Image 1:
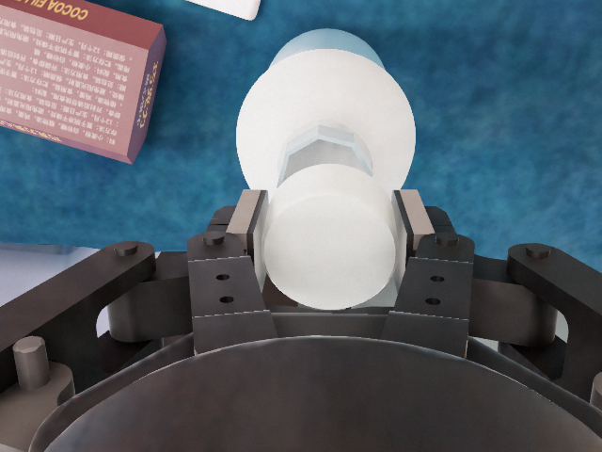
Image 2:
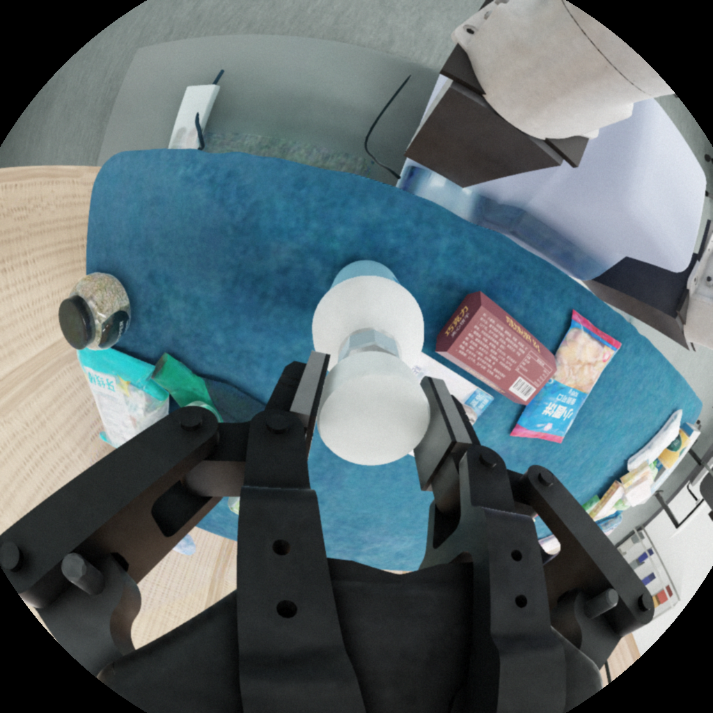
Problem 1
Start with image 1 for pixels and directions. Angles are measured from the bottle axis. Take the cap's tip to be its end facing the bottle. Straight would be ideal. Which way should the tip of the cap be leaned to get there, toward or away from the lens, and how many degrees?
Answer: Away from the lens, 6°
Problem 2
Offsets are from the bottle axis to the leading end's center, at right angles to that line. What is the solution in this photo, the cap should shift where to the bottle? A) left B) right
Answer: A
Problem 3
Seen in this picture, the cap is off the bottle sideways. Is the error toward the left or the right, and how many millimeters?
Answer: Toward the right, 1.8 mm
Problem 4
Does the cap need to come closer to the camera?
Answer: Yes.
